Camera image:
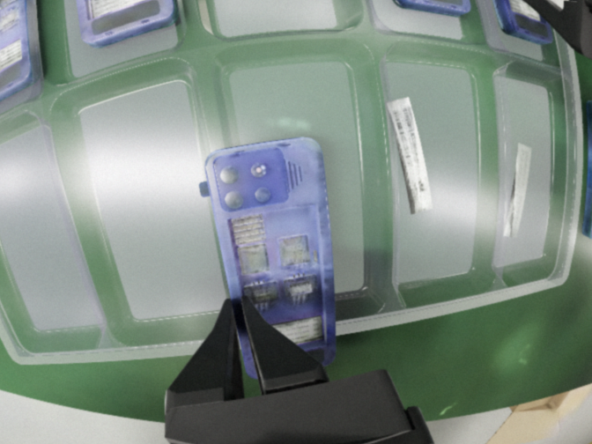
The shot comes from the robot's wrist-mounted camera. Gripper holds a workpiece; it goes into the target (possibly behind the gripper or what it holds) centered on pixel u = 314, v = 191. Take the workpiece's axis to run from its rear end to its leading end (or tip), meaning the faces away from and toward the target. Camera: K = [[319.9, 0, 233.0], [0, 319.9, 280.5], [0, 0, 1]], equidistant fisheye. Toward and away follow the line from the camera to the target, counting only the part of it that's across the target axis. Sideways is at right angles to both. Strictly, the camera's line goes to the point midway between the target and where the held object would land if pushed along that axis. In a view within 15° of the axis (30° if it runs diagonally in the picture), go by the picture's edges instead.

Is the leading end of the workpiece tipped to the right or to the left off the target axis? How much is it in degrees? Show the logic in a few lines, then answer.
Leading end at (273, 266)
10 mm back along its center line: (275, 273)
If it were straight, that would be at (274, 273)
The difference has a component of 1.1 px to the right
At about 1.97 px/mm, that's 1.1 / 1.97 = 0.6 mm
Its rear end leans asin(0.6 / 10) = 3° that way, so its leading end points to the left
=> 3° left

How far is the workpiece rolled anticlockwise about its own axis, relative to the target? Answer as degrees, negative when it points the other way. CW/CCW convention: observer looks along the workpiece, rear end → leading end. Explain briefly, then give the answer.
Across its leading end, its midline runs from (218, 276) to (325, 257)
Matched to the target, that would run from (218, 275) to (325, 257)
So it's rolled about 1° anticlockwise
=> 1

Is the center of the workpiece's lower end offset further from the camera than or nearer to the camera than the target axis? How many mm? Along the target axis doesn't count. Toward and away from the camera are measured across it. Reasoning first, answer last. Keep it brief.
Leading end at (273, 266), target at (314, 191)
Gap along the axis ≈ 2.1 mm
Pushed straight in, it lands at (272, 265)
Its miss has a component of 43.1 px further from the camera
Scale that way ≈ 1.84 px/mm
Offset = 43.1 / 1.84 = 23.4 mm
=> 23.4 mm further
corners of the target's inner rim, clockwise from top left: (205, 51), (369, 38), (387, 313), (255, 334)
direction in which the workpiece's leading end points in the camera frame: [-0.03, -0.40, 0.92]
